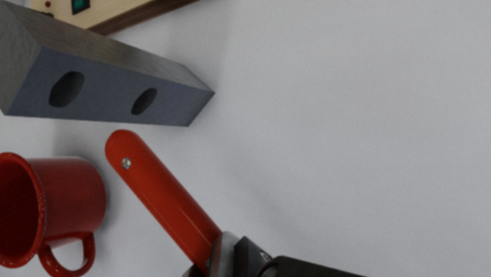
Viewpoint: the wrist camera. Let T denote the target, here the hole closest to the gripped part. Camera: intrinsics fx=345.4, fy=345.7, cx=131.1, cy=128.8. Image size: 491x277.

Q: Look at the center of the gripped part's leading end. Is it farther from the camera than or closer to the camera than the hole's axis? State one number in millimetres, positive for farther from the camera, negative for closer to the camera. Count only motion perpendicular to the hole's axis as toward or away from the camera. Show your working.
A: Leading end at (112, 135), hole at (66, 90)
Gap along the axis ≈ 26.2 mm
Pushed straight in, it lands at (81, 99)
Its miss has a component of 16.6 px farther from the camera
Scale that way ≈ 1.33 px/mm
Offset = 16.6 / 1.33 = 12.5 mm
So: +12.5

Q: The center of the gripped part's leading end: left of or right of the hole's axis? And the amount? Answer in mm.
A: Right, 2.6 mm

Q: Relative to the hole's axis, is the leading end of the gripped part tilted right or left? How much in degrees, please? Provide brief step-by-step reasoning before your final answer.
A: Leading end at (112, 135)
50 mm back along its center line: (186, 221)
If it were straight, that would be at (185, 223)
The difference has a component of 2.2 px right
At about 2.62 px/mm, that's 2.2 / 2.62 = 0.8 mm
Its tail end leans asin(0.8 / 50) = 1° that way, so its leading end points left
So: Left, 1°

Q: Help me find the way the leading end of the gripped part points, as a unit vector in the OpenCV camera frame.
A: [-0.60, -0.65, 0.47]

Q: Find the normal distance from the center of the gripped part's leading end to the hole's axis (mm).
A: 12.7 mm

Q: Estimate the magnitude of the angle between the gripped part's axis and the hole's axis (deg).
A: 1°
